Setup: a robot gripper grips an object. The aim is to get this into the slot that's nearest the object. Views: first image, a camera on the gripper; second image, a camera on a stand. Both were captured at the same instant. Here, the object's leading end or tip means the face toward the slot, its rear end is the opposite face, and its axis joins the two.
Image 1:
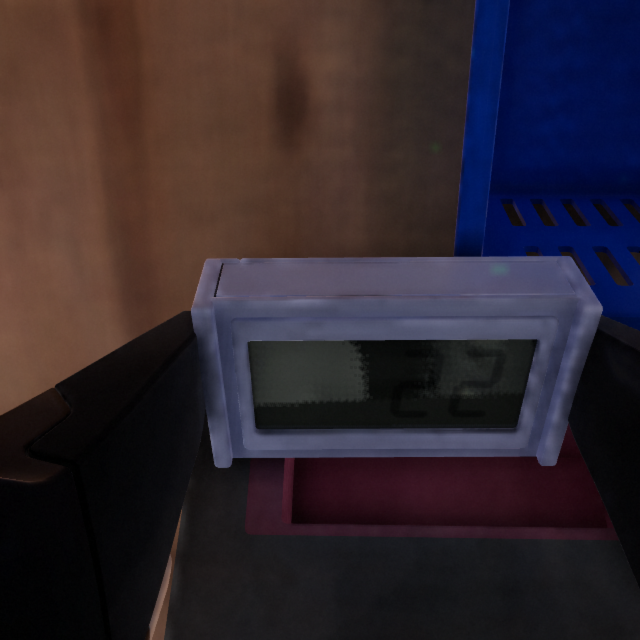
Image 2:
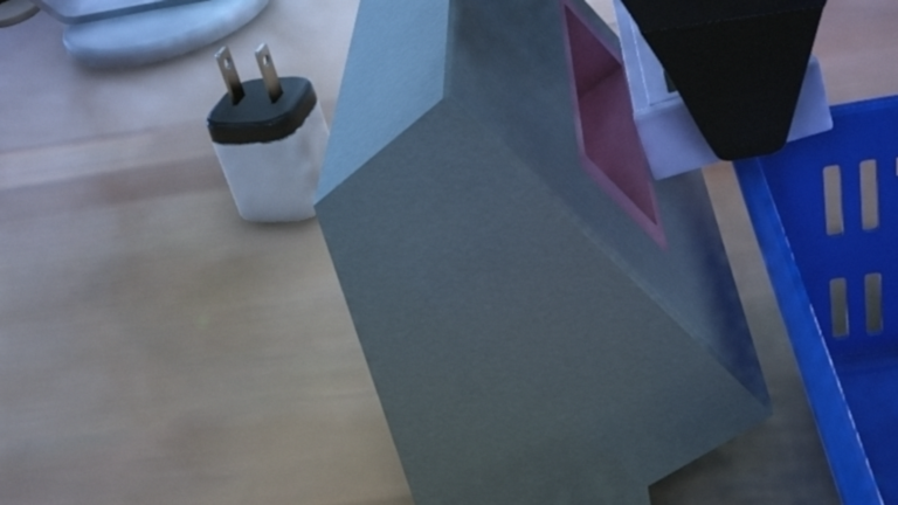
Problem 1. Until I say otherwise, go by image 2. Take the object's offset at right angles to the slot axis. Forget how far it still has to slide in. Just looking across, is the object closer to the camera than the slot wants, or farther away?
farther away

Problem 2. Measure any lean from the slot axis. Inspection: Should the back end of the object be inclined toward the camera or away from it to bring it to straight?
The back end should be inclined 8.8° toward the camera.

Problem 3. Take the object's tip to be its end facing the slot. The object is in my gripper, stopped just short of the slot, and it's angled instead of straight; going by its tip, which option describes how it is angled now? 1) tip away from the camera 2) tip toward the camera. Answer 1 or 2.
2

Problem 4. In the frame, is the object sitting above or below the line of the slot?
Above

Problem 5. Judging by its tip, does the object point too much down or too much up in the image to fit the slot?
up

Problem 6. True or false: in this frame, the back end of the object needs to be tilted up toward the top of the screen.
True
